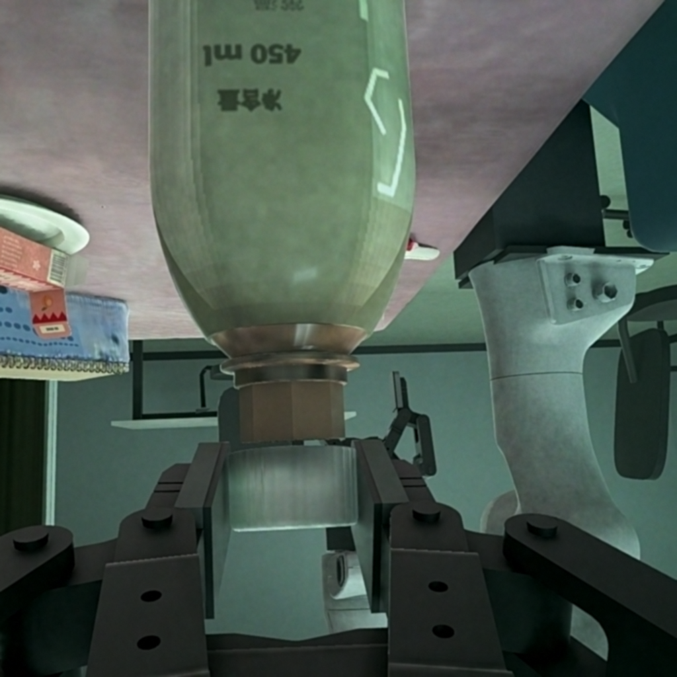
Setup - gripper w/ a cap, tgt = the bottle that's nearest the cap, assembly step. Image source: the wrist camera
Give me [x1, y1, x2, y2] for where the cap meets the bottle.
[200, 380, 390, 570]
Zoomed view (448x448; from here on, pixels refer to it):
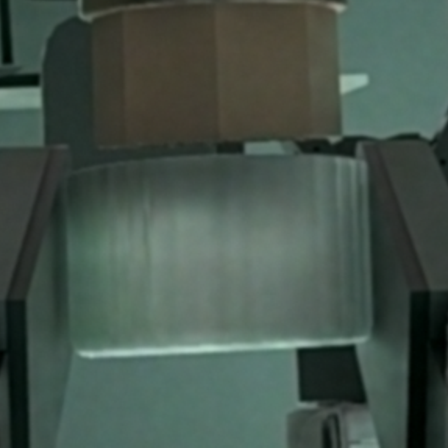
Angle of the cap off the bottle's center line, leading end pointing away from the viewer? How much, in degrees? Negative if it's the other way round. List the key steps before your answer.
If it were straight, the cap would be seen about 90° from end-on
It's seen about 84° from end-on
Its rear end leans 90 - 84 = 6° toward the viewer, so its leading end points away from the viewer
Final answer: +6
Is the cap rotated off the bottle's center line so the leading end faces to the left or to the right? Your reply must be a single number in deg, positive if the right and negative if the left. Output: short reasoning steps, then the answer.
Leading end at [218, 171]
10 mm back along its center line: [221, 278]
If it were straight, that would be at [222, 278]
The difference has a component of 0.4 px to the left
At about 10.67 px/mm, that's 0.4 / 10.67 = 0.0 mm
Its rear end leans asin(0.0 / 10) = 0° that way
Final answer: 0
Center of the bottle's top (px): [220, 142]
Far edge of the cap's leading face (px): [219, 185]
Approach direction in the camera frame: [-0.04, -0.99, 0.16]
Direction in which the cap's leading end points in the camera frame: [-0.05, -0.96, 0.26]
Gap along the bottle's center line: 2.7 mm
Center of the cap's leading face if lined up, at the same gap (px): [220, 171]
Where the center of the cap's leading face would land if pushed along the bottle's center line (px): [217, 142]
